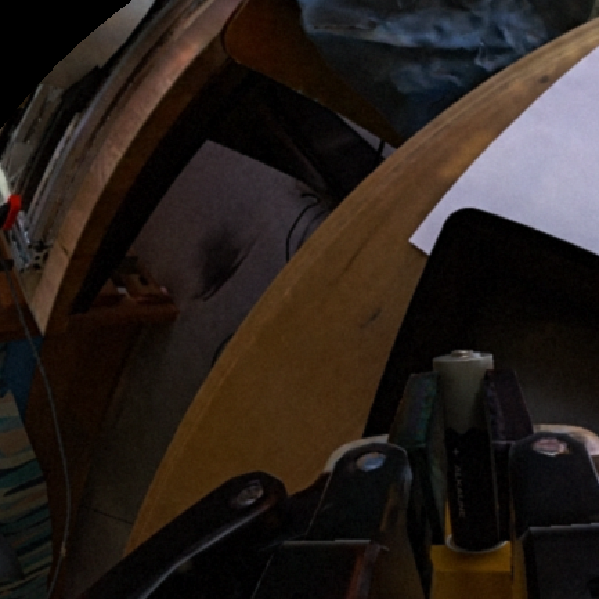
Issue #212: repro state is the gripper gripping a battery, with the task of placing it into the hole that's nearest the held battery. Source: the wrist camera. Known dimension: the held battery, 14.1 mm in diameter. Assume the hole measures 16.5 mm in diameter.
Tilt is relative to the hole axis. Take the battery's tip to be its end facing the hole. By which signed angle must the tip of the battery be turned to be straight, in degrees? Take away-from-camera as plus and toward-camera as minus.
-5°
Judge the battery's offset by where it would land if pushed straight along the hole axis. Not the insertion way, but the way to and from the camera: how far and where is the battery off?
4.9 mm too close to the camera
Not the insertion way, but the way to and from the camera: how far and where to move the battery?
4.9 mm farther from the camera
